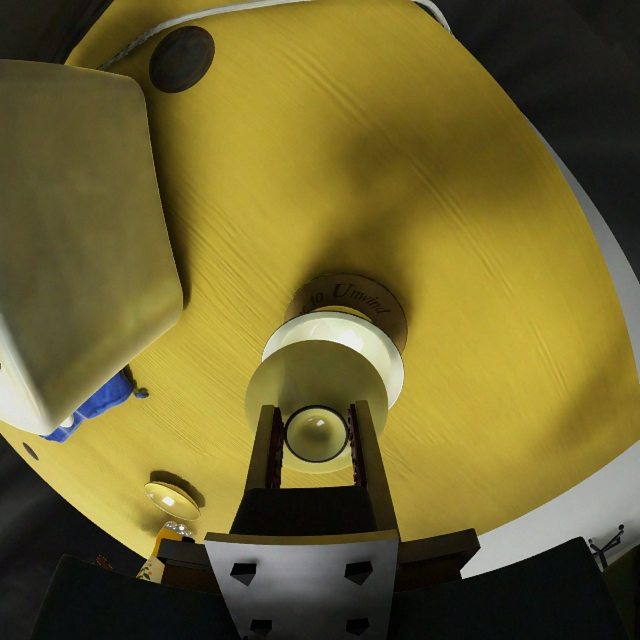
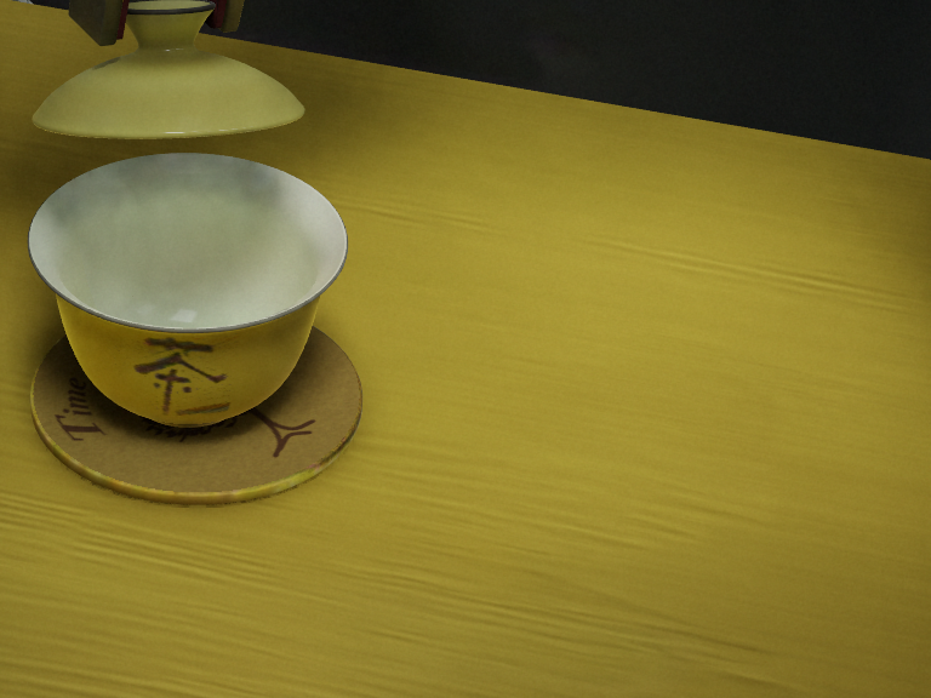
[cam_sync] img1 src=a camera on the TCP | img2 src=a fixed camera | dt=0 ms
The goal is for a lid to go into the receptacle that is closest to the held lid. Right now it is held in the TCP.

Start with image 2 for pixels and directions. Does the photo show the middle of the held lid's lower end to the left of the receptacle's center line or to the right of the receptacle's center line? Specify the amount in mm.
5.6 mm left
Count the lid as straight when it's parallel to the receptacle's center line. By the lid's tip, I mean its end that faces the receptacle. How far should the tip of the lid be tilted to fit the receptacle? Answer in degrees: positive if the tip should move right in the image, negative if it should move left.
-3°
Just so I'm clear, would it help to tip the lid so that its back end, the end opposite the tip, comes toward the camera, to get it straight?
Yes
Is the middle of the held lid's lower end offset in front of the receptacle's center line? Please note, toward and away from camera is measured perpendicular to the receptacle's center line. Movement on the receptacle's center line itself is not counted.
No
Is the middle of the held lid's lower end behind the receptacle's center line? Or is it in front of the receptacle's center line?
Behind
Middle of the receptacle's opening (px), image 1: [331, 377]
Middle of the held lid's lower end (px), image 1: [316, 410]
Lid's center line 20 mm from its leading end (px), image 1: [316, 425]
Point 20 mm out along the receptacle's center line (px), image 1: [327, 397]
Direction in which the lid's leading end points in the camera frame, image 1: [-0.01, -0.07, 1.00]
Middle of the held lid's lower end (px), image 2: [169, 117]
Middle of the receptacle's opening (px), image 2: [188, 237]
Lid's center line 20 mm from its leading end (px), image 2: [166, 45]
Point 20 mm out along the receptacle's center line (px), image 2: [189, 178]
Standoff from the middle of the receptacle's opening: 37.7 mm
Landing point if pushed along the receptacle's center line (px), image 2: [169, 231]
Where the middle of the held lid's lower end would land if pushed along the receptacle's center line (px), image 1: [325, 370]
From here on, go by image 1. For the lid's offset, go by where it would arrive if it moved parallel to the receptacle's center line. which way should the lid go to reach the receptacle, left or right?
right
